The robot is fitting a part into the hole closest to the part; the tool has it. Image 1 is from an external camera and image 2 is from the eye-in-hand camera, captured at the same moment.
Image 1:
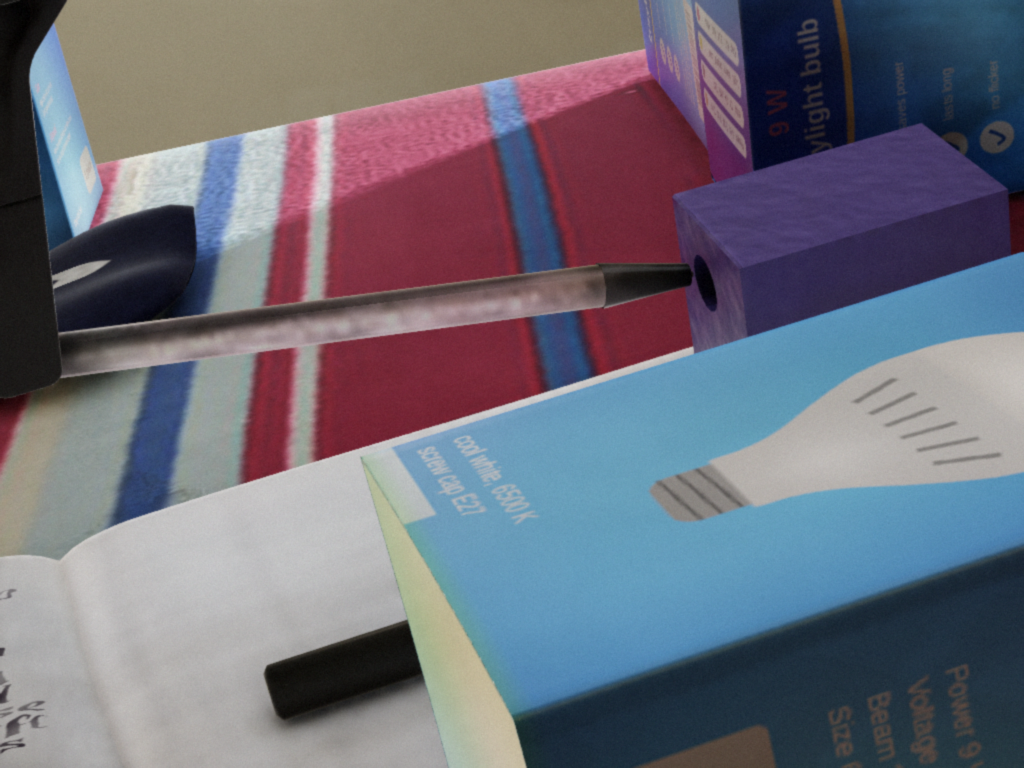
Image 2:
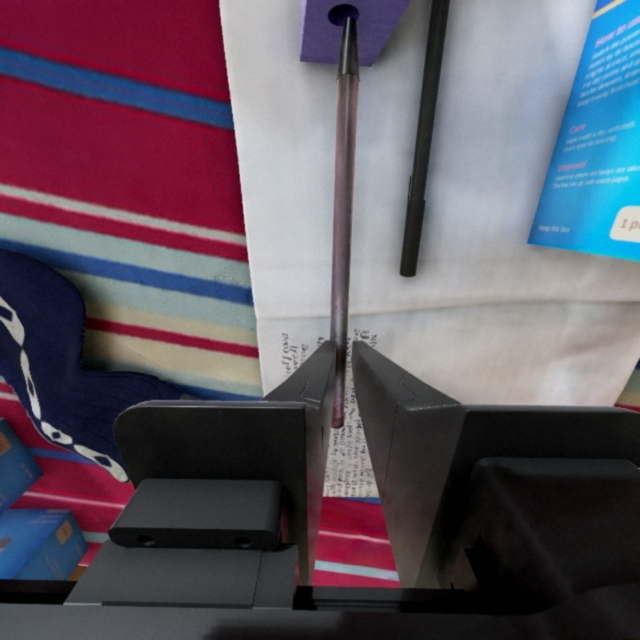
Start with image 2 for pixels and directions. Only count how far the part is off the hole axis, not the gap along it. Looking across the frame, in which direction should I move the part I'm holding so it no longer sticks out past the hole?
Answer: To the left.

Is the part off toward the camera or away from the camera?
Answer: toward the camera

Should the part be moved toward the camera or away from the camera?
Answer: away from the camera

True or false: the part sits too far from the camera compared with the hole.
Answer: False

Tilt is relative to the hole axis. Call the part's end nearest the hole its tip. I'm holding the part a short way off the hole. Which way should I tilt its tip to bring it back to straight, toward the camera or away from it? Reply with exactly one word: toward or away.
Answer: toward

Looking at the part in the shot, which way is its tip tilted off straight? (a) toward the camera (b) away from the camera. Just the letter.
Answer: b
